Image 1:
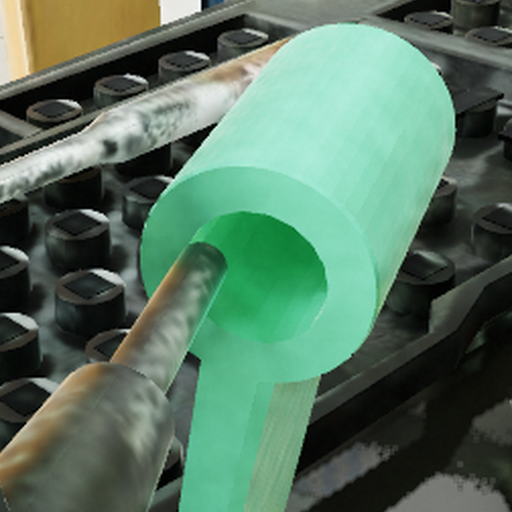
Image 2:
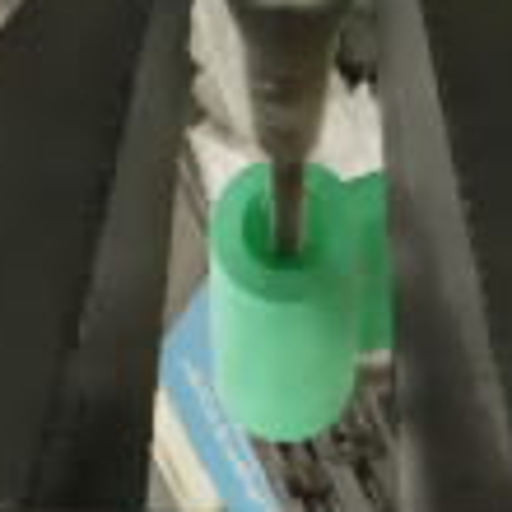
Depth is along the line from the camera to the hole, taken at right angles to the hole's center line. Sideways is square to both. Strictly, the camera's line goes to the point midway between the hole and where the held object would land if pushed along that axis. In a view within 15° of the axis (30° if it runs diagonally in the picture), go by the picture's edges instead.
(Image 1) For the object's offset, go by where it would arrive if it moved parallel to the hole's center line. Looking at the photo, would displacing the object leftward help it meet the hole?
No
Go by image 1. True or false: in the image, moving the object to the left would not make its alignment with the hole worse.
False
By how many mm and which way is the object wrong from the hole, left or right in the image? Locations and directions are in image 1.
4.5 mm left
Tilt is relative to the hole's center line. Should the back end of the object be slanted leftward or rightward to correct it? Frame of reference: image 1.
It should be slanted leftward.
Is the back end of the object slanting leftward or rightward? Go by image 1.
It slants rightward.
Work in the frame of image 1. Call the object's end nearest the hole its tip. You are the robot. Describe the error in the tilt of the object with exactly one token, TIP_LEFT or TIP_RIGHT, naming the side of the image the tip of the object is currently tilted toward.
TIP_LEFT
